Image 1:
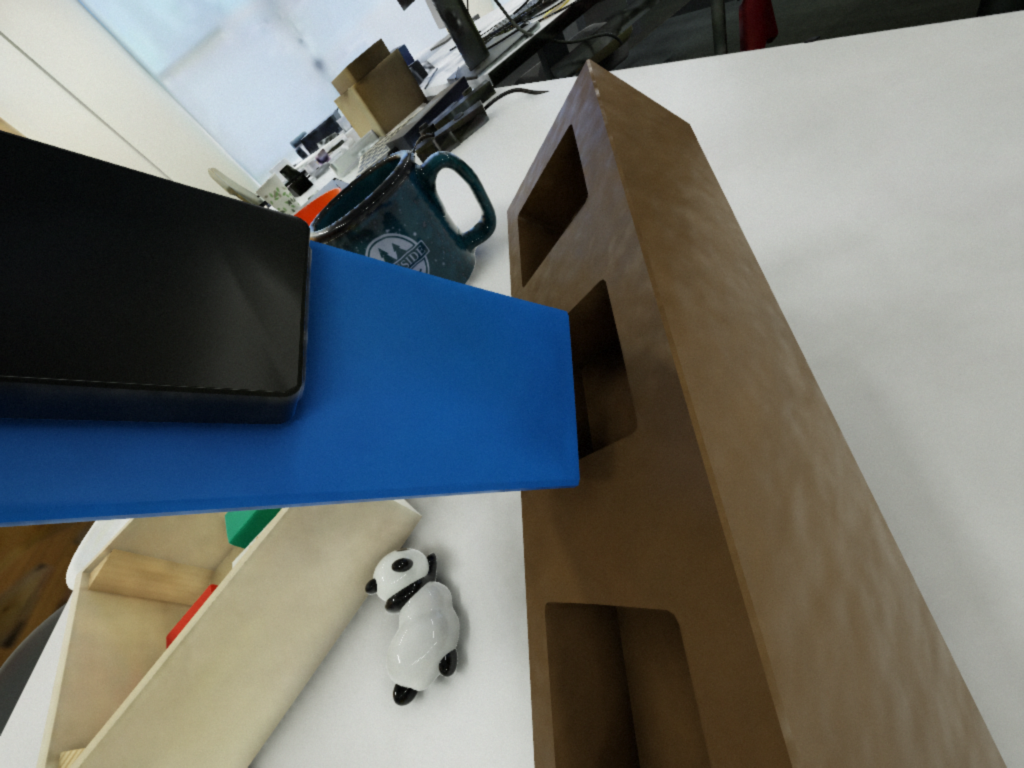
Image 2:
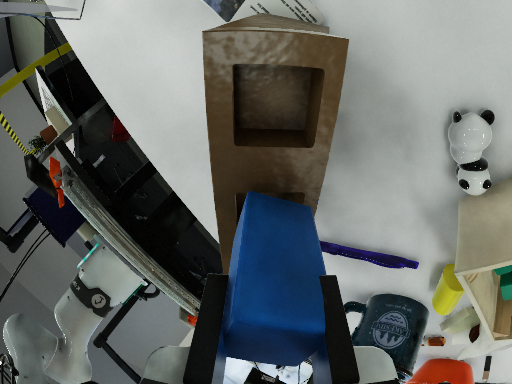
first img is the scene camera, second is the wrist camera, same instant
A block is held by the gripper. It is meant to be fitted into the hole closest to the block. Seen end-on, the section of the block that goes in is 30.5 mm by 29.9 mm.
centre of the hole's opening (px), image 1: (568, 383)
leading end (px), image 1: (524, 405)
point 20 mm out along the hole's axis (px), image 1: (483, 365)
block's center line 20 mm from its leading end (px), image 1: (425, 396)
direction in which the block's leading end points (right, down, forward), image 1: [0.84, 0.10, 0.53]
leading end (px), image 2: (271, 224)
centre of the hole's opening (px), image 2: (268, 218)
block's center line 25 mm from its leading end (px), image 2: (271, 264)
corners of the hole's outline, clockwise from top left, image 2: (234, 192), (305, 191), (296, 238), (236, 240)
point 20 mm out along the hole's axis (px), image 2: (272, 248)
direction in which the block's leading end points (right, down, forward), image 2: [0.04, -0.52, 0.85]
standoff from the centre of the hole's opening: 12 mm
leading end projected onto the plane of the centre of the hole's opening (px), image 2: (268, 207)
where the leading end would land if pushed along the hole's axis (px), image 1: (573, 414)
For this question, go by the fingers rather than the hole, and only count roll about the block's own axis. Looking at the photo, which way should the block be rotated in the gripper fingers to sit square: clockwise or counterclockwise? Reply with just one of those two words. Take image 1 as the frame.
counterclockwise
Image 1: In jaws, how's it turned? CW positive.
+15°
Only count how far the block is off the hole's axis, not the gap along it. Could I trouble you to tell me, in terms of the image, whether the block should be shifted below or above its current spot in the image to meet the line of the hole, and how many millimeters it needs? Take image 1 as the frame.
Above, 6 mm
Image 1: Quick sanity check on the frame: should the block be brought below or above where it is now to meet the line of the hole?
Above
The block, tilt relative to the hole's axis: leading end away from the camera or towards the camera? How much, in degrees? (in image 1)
9° away
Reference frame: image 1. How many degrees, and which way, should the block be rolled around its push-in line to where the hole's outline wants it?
14° counterclockwise.
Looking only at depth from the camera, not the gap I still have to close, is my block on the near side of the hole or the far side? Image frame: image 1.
It's on the near side.
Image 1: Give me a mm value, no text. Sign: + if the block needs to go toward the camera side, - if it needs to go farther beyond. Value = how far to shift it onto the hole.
-4
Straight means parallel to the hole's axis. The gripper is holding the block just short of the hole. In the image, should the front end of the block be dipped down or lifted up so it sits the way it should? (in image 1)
down
